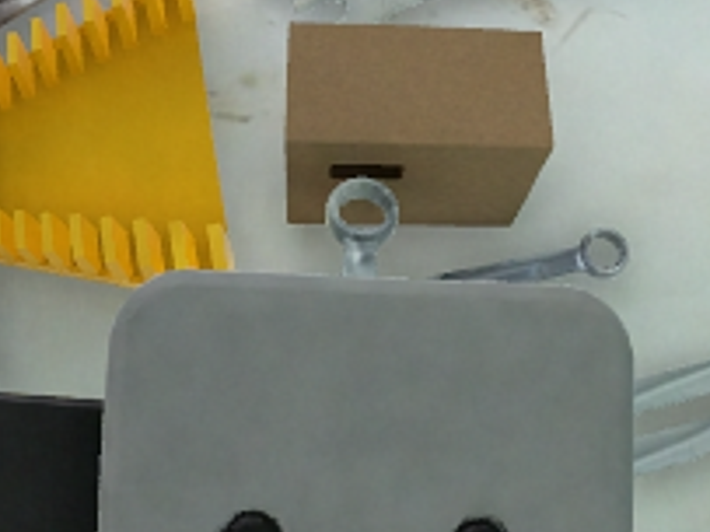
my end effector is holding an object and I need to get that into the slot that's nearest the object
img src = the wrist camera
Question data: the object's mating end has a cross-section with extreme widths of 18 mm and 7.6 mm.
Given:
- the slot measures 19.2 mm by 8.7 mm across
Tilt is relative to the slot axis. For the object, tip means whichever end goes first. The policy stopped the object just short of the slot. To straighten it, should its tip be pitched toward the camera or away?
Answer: Its tip should be pitched toward the camera.
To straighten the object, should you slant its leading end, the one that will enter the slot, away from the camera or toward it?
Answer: toward
